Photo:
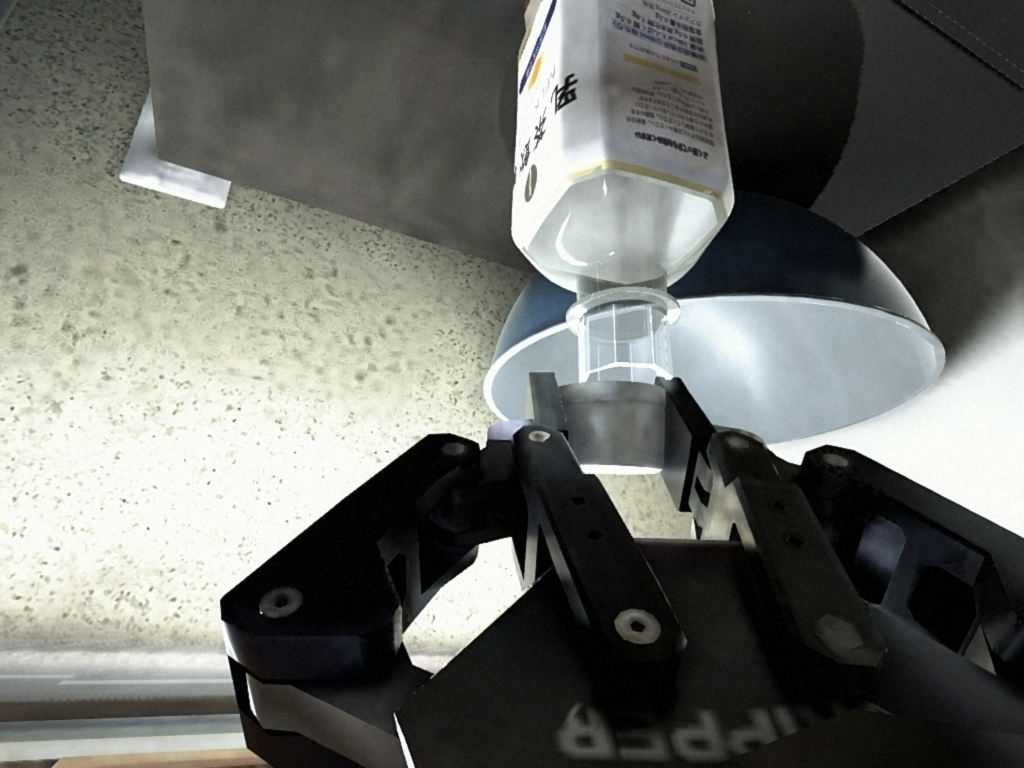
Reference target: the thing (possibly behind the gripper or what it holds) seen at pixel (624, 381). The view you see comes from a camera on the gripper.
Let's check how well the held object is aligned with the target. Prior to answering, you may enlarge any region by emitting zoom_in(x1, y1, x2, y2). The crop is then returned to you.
zoom_in(500, 330, 720, 550)
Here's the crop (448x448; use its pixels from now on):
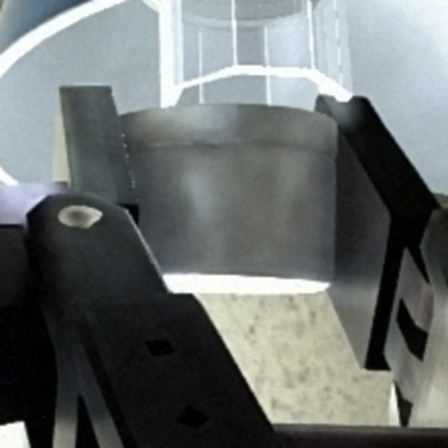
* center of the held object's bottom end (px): (218, 126)
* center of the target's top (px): (253, 105)
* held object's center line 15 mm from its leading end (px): (218, 235)
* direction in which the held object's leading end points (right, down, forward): [0.03, -0.98, 0.20]
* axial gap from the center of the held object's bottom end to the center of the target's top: 4.0 mm
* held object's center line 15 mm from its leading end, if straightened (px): (221, 232)
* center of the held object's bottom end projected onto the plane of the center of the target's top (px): (217, 98)

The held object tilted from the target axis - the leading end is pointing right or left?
right

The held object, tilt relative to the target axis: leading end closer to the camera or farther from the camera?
closer

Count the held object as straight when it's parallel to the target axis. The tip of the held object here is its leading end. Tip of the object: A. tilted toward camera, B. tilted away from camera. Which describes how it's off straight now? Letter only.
A

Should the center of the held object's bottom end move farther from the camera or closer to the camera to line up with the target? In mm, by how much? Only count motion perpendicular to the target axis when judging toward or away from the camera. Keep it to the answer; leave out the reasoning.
2.9 mm farther

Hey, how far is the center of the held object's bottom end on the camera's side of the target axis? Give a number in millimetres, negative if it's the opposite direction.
2.9
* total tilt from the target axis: 10°
